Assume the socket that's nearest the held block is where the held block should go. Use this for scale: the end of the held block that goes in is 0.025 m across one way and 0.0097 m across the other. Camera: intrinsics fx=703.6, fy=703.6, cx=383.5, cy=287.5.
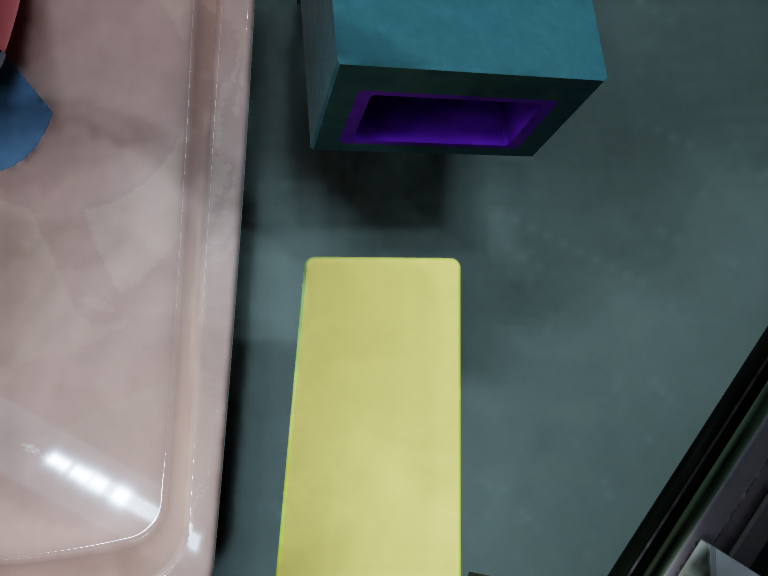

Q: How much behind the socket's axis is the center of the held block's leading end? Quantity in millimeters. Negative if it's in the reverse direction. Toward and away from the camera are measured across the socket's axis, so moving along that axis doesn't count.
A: -2
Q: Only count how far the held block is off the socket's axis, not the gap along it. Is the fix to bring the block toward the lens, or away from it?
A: Away from the lens, 2 mm.
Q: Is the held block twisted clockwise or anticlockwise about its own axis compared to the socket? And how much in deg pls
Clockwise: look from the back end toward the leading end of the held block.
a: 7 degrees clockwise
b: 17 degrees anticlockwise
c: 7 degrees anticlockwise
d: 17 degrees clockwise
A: b
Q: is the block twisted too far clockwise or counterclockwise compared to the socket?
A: counterclockwise
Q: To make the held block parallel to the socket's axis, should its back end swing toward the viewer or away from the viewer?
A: Away
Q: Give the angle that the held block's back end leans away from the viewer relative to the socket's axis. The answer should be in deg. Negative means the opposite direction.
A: -7
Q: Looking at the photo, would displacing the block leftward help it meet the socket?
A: No
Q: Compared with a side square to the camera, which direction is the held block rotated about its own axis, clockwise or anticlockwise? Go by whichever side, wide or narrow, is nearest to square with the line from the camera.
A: Anticlockwise
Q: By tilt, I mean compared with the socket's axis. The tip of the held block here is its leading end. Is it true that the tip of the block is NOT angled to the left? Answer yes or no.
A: yes
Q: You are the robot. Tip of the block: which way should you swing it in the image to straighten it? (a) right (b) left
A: b
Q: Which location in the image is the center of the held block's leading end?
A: [383, 268]
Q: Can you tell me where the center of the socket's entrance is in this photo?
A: [445, 122]
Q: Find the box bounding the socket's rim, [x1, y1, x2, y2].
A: [352, 94, 543, 145]
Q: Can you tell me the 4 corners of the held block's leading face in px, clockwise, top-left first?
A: [304, 255], [460, 256], [458, 280], [313, 279]
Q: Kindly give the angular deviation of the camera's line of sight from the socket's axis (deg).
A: 62
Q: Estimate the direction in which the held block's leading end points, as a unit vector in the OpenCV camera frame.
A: [0.04, -0.92, 0.38]
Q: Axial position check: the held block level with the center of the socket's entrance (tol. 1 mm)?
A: No
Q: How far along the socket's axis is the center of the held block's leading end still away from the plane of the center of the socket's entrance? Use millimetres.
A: 26 mm
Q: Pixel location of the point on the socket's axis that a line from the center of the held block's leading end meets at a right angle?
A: [463, 262]
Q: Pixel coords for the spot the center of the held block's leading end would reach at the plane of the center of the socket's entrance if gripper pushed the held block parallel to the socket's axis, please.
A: [370, 127]
